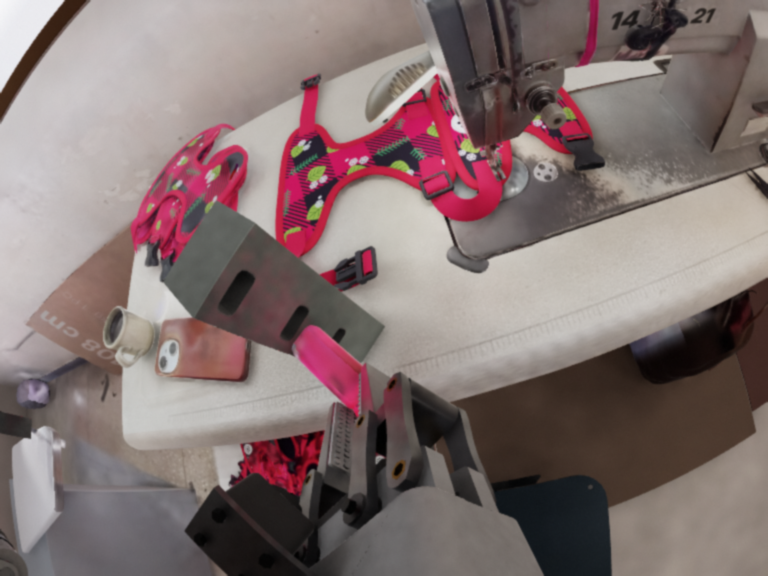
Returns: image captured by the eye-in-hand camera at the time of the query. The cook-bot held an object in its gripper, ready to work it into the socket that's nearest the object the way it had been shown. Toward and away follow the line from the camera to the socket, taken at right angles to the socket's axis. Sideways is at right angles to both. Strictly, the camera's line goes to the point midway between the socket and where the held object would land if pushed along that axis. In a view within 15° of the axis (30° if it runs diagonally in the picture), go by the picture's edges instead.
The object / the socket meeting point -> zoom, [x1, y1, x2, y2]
[270, 270, 400, 400]
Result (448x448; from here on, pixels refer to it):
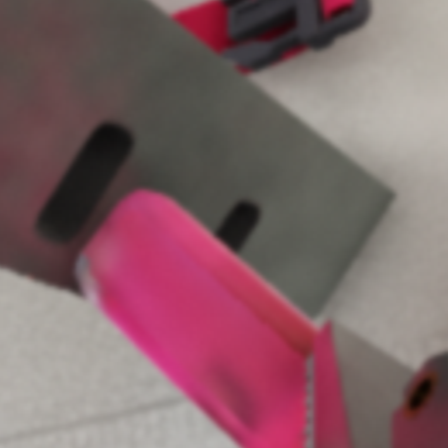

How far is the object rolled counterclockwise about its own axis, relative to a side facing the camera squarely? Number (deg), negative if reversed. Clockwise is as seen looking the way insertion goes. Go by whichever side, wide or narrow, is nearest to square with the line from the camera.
+11

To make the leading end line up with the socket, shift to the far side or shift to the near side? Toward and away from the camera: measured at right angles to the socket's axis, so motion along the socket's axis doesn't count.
near side

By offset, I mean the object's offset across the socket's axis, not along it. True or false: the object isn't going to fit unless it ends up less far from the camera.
True

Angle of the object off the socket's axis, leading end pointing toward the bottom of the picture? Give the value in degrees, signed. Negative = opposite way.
-5
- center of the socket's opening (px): [85, 183]
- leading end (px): [110, 230]
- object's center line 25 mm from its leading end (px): [195, 310]
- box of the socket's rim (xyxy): [35, 122, 133, 242]
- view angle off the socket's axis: 53°
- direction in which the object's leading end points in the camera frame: [-0.72, -0.50, 0.48]
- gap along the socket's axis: 4.9 mm
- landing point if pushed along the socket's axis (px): [94, 217]
